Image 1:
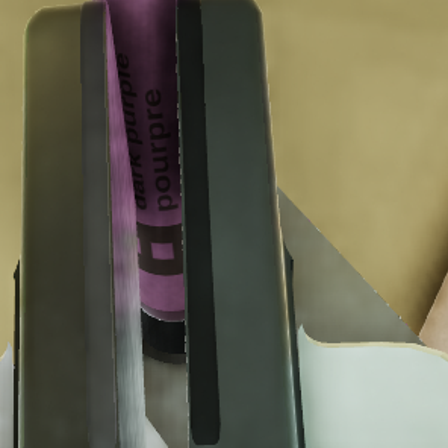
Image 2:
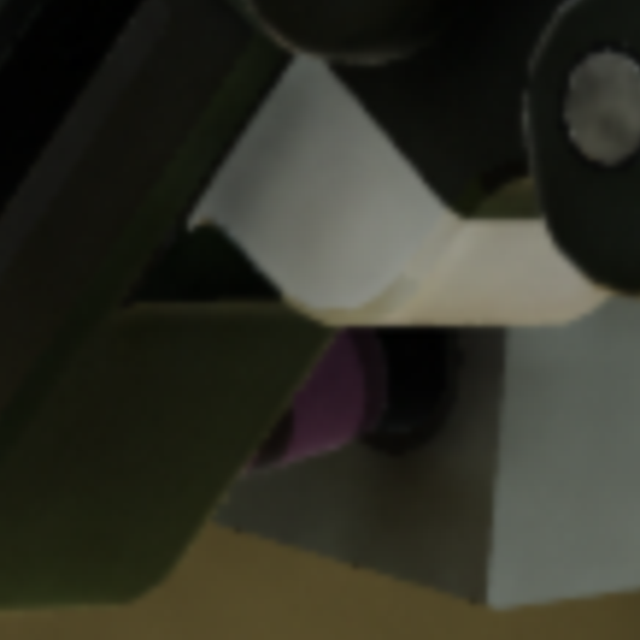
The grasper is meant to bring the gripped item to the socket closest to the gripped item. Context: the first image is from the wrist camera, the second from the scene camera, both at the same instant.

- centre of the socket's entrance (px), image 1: (178, 313)
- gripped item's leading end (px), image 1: (175, 293)
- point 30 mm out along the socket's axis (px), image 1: (162, 111)
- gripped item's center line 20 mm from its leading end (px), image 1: (157, 130)
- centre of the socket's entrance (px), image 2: (388, 350)
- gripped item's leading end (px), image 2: (346, 363)
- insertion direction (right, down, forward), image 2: [0.70, -0.09, 0.71]
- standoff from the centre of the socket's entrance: 3 mm
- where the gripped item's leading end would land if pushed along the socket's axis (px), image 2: (387, 358)
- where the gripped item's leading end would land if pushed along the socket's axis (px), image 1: (176, 309)
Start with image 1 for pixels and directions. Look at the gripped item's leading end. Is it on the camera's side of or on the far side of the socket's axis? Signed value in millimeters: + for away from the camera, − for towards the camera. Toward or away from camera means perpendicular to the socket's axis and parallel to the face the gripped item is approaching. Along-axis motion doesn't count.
0
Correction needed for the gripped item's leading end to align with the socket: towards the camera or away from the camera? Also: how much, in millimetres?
0 mm
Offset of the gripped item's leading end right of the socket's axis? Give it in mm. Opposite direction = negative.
0
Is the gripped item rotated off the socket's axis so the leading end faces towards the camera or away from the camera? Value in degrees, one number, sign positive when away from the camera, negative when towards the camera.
-11
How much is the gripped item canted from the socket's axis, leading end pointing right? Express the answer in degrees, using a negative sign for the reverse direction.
1
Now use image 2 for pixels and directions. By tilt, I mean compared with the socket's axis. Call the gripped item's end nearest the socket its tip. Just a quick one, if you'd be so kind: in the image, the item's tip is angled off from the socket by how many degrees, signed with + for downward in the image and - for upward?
-8°
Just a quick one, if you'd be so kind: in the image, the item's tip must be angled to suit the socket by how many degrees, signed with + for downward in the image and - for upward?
+8°
